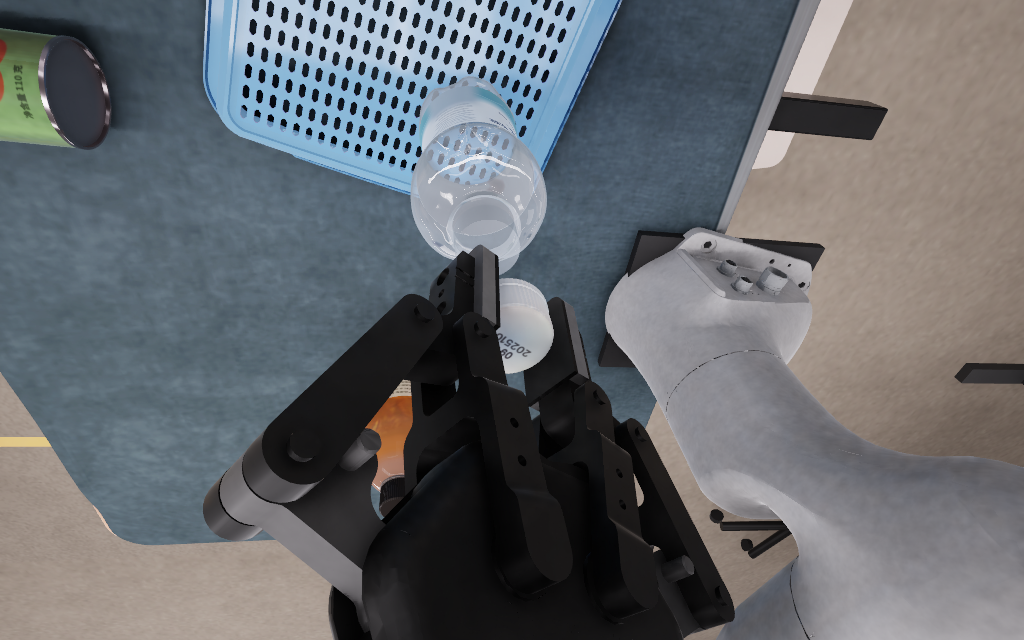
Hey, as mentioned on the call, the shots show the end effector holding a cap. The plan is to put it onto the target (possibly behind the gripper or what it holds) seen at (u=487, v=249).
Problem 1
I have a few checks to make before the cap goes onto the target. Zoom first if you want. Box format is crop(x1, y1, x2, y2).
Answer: crop(340, 170, 580, 410)
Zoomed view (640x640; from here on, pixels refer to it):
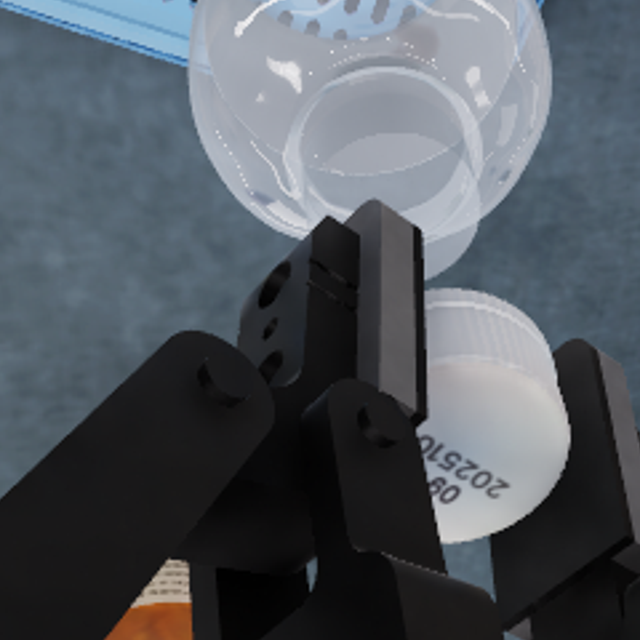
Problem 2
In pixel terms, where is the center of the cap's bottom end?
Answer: [438, 387]
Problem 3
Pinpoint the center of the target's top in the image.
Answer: [393, 212]
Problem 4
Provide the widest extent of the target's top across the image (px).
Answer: 176 px
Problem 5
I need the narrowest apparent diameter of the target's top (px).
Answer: 153 px
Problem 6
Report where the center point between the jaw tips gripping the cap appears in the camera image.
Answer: [453, 354]
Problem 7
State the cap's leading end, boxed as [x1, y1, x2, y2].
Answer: [322, 287, 553, 478]
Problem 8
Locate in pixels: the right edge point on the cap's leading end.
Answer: [553, 365]
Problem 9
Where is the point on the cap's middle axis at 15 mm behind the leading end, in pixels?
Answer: [455, 458]
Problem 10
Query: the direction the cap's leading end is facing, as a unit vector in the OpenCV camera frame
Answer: [-0.15, -0.58, 0.80]
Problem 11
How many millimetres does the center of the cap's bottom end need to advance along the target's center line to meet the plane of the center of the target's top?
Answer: 28.2 mm
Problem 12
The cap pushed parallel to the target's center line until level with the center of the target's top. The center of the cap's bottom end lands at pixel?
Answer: [417, 273]
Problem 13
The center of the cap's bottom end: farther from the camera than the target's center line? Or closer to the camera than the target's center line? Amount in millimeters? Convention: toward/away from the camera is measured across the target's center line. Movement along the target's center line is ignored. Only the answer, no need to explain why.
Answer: Farther, 10.8 mm
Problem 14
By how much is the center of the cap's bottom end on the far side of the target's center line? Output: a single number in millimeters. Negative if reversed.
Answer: 10.8
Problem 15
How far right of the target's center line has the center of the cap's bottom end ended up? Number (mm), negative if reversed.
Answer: 1.9
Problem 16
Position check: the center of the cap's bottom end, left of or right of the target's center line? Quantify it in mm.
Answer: Right, 1.9 mm
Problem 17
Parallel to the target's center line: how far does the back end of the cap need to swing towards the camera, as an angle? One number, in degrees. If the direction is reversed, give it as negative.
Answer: -0.7
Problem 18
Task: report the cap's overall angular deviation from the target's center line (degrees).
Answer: 1.8°
